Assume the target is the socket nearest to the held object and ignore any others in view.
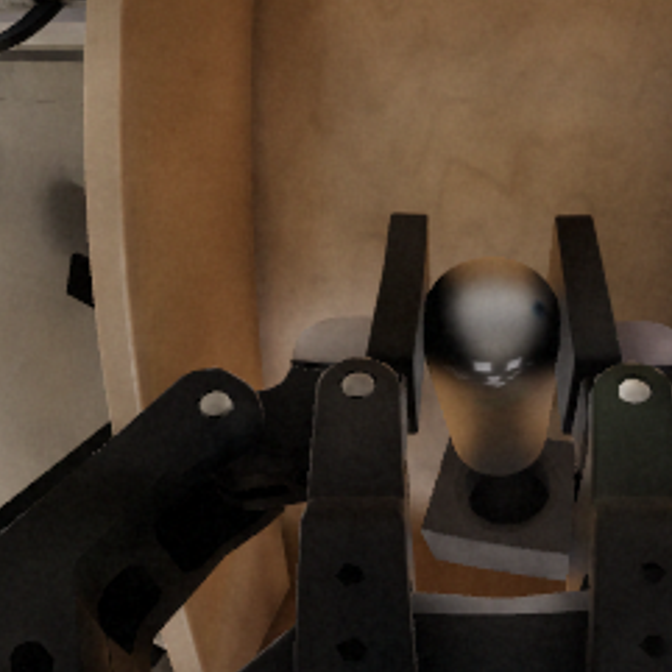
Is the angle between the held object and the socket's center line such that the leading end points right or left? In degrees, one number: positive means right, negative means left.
-1
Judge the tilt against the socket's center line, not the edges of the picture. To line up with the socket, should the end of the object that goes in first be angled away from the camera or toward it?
toward
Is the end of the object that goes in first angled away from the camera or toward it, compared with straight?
away
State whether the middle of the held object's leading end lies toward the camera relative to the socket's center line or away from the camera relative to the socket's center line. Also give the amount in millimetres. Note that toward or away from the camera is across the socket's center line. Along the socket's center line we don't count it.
Away, 4.1 mm
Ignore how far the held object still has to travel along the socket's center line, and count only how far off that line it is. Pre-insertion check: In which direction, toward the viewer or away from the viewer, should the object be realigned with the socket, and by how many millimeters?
Toward the viewer, 4.1 mm
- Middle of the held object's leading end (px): (498, 433)
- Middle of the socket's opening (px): (507, 486)
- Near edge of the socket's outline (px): (512, 524)
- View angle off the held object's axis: 14°
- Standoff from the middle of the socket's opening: 31.7 mm
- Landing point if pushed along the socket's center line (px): (504, 475)
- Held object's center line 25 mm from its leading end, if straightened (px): (493, 391)
